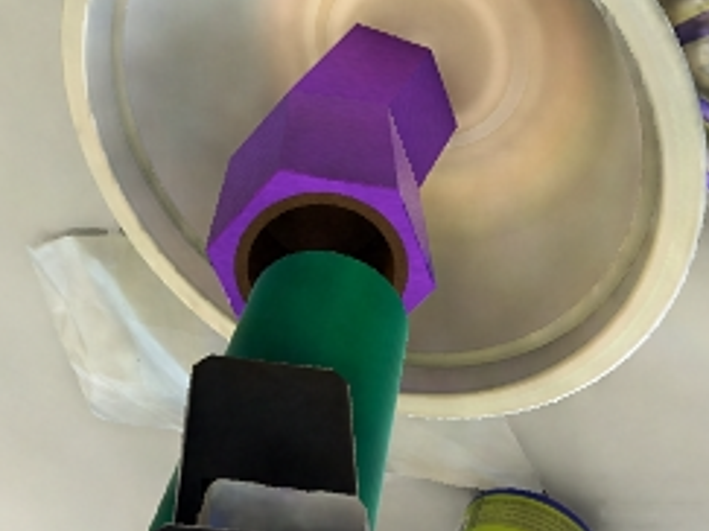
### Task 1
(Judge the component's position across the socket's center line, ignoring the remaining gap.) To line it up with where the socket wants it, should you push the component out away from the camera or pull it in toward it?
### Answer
Push out
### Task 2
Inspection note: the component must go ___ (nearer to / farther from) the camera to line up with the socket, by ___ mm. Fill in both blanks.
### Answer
Farther from, 2.6 mm
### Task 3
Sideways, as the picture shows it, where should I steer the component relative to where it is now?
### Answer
Further left
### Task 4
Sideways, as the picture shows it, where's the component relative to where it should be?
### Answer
Too far right
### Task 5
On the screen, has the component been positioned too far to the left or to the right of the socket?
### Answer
It has been positioned too far to the right.
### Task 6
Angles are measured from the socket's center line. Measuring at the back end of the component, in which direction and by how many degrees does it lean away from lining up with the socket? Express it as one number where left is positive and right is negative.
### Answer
+10°
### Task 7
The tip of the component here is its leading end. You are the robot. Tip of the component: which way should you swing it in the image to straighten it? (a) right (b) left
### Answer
b
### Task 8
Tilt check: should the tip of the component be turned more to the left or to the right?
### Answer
left
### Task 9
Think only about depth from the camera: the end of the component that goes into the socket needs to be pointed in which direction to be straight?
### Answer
Away from the camera
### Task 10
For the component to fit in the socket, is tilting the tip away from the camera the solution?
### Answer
Yes
